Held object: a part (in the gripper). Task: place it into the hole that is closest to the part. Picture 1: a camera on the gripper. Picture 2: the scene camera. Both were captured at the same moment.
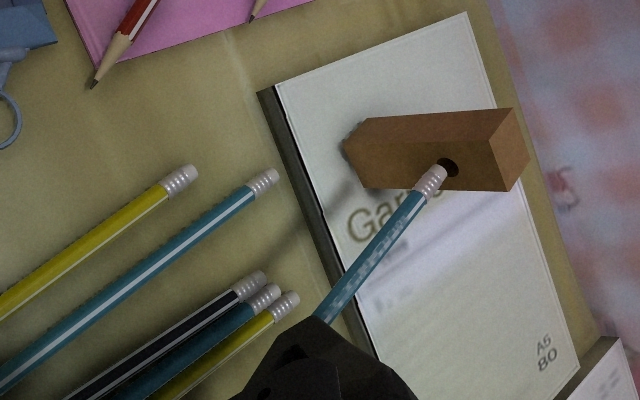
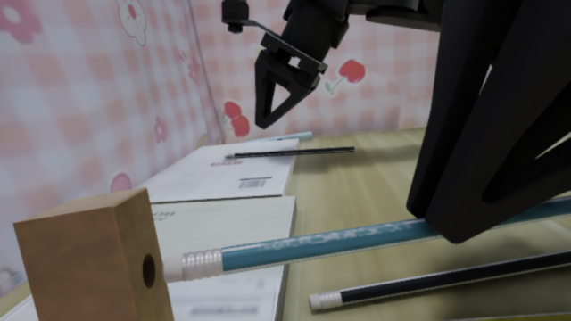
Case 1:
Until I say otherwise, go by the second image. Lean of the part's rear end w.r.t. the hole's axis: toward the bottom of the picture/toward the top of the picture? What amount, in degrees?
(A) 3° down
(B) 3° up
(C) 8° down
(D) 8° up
A

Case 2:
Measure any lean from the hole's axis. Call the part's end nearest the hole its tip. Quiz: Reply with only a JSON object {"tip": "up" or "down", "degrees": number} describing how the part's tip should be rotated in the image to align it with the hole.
{"tip": "down", "degrees": 3}

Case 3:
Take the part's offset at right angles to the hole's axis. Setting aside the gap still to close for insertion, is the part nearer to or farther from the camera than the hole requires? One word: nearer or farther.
nearer

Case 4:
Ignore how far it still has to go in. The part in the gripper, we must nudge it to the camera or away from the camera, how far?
Away from the camera, 2.0 mm.

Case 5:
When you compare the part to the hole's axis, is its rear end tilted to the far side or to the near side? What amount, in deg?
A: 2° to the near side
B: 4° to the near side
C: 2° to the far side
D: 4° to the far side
D
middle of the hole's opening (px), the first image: [447, 167]
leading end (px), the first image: [440, 170]
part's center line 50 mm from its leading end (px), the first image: [362, 267]
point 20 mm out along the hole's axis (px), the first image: [421, 201]
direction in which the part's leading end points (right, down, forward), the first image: [0.59, -0.66, 0.46]
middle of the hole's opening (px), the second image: [149, 270]
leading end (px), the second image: [164, 270]
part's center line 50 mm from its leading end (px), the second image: [340, 242]
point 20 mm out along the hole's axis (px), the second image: [223, 255]
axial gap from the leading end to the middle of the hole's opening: 4.6 mm
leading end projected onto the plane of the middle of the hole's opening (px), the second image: [146, 274]
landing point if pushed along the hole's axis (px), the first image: [445, 162]
